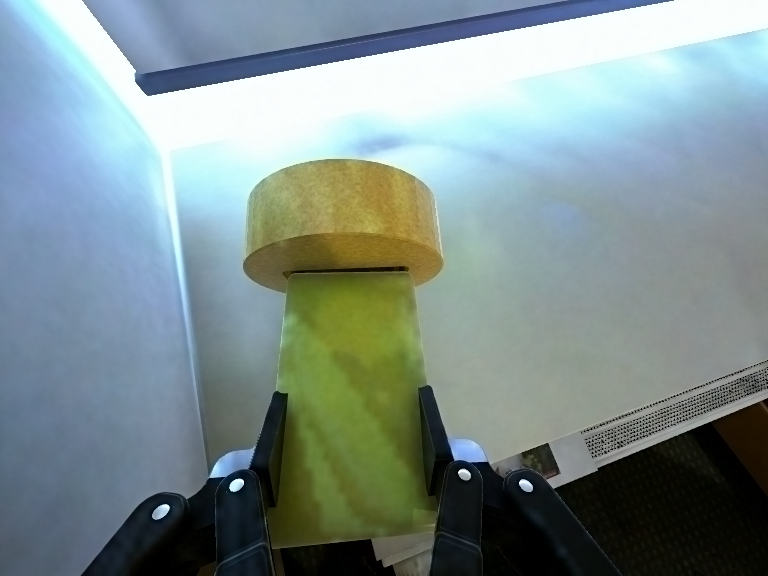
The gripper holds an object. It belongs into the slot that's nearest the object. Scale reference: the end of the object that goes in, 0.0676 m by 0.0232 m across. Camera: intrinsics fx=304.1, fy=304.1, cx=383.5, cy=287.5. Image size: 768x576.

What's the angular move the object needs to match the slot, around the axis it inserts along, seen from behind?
3 degrees counterclockwise

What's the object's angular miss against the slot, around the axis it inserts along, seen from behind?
3 degrees clockwise

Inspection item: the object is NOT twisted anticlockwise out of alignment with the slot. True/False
True

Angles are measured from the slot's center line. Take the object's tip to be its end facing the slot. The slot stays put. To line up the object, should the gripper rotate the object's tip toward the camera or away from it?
Rotate the tip 14° toward the camera.

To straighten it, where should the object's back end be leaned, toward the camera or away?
It should be leaned away from the camera.

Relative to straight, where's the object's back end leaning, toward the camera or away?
It's leaning toward the camera.

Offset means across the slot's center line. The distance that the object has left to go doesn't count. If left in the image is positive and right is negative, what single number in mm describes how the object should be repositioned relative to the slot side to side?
+2.4 mm

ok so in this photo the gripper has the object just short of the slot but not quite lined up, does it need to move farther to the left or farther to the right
farther to the left

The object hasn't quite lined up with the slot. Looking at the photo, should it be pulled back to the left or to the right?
It should be pulled back to the left.
